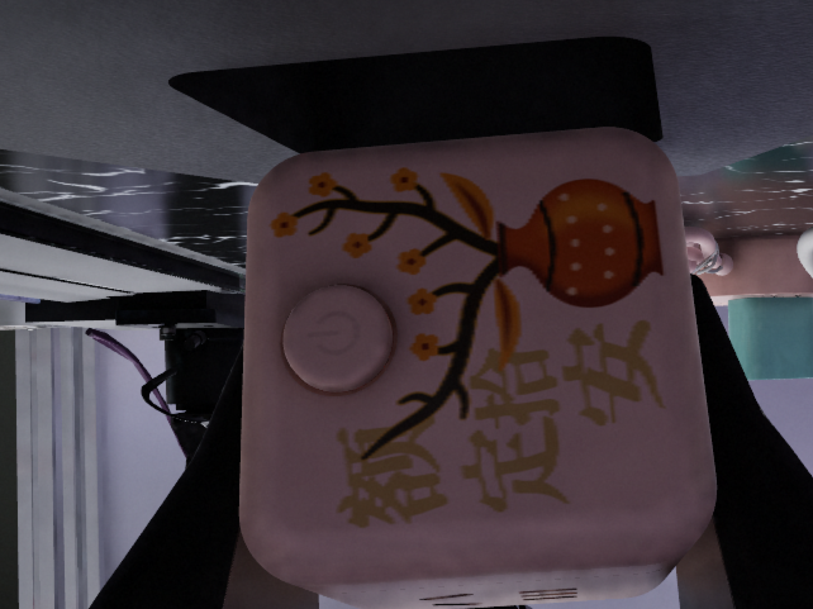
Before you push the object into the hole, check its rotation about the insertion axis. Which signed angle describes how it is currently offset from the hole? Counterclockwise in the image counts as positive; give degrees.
-7°

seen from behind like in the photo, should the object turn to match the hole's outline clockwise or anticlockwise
anticlockwise

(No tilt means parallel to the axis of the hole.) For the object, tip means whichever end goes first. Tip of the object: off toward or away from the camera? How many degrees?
Away, 17°

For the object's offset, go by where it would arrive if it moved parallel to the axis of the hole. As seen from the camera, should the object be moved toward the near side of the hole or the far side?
near

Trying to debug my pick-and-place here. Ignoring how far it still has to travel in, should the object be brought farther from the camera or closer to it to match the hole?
Closer

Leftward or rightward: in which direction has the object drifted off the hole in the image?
Rightward

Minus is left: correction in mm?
-3.5 mm
